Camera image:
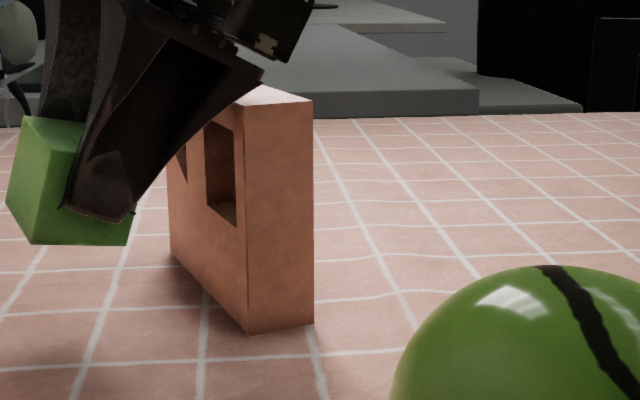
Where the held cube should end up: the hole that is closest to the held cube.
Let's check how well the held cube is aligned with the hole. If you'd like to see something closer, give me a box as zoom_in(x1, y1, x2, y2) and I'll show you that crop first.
zoom_in(0, 0, 290, 290)
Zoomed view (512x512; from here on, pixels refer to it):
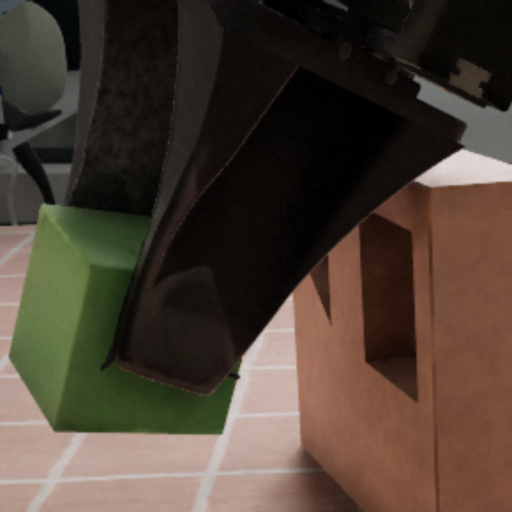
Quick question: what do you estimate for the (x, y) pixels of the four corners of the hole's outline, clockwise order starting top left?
[358, 204], [412, 231], [418, 403], [364, 361]
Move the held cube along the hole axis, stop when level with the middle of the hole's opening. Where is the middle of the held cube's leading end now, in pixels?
[376, 308]
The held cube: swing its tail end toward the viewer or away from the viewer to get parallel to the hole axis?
Away
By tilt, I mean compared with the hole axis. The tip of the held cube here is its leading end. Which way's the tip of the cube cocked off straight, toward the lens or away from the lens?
Away
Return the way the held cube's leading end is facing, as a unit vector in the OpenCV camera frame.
[0.79, 0.08, 0.61]
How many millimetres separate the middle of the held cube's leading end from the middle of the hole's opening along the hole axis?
35.6 mm
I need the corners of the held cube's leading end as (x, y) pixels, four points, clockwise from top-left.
[203, 221], [265, 281], [223, 436], [166, 366]
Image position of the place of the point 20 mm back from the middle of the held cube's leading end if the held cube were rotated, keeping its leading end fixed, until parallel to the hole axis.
[114, 336]
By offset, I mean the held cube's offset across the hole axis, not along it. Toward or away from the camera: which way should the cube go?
Toward the camera
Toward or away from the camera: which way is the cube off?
Away from the camera
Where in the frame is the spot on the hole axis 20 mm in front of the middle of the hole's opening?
[295, 310]
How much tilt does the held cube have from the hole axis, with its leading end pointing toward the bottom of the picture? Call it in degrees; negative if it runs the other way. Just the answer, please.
10.8
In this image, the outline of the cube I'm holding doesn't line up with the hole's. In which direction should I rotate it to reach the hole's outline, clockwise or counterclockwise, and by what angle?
Counterclockwise, 10.7°.
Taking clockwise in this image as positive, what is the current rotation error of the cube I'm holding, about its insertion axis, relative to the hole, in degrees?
+10.7°
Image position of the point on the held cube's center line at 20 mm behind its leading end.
[119, 317]
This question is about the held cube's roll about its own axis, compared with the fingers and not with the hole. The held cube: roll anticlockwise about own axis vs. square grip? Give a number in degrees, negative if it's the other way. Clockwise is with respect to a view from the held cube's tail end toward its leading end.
-3.6
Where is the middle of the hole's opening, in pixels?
[387, 301]
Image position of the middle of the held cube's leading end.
[212, 326]
